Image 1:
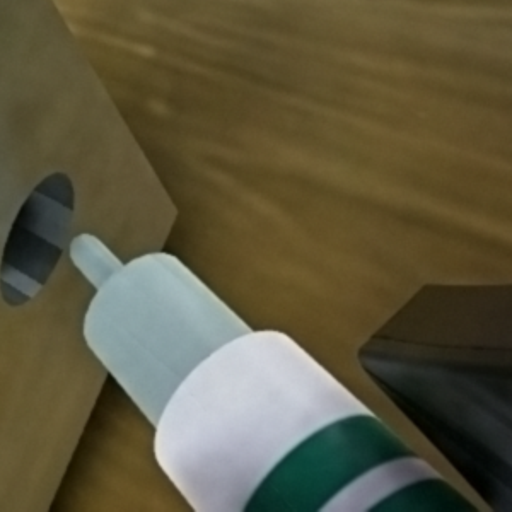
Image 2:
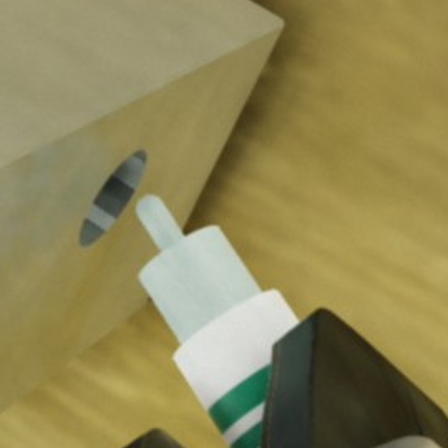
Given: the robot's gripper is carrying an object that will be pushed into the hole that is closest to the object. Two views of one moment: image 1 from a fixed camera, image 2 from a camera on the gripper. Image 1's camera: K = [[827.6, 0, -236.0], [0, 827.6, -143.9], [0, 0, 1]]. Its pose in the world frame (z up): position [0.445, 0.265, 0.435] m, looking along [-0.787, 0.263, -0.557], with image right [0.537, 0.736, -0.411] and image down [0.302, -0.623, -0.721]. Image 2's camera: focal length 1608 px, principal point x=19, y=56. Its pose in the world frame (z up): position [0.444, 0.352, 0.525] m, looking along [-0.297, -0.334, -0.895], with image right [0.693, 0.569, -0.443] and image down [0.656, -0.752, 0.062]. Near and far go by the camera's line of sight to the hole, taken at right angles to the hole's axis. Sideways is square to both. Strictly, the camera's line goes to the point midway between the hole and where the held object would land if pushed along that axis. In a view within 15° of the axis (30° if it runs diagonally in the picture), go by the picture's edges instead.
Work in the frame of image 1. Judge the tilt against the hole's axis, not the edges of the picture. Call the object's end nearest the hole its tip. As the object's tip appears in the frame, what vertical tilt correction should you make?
Tip tilted down
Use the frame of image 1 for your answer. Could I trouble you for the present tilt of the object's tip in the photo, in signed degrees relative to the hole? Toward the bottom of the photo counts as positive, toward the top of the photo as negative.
-17°
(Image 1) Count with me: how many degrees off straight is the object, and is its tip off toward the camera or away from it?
15 degrees, away from the camera.
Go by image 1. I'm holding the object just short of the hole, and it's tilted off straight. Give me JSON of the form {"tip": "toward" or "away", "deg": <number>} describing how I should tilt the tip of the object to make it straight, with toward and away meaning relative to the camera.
{"tip": "toward", "deg": 15}
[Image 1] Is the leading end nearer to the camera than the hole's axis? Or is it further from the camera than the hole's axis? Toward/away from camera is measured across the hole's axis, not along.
Further
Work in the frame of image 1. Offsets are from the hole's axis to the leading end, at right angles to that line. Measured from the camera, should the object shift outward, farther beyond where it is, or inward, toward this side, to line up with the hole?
Inward
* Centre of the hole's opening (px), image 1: x=38, y=238
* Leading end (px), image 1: x=76, y=240
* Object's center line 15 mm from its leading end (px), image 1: x=199, y=373
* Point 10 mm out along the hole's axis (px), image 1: x=140, y=296
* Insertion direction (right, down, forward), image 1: [-0.66, -0.18, 0.73]
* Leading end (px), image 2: x=142, y=197
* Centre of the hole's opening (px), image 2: x=113, y=198
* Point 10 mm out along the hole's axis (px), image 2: x=183, y=245
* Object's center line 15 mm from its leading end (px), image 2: x=212, y=304
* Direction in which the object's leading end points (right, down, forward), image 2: [-0.50, -0.78, 0.36]
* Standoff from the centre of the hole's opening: 2.8 mm
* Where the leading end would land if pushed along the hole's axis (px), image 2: x=122, y=184
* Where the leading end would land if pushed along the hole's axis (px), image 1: x=49, y=225
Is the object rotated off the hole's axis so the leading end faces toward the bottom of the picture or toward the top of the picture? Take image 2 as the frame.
Up
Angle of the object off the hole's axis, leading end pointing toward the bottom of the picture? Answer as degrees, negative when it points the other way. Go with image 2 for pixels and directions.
-23
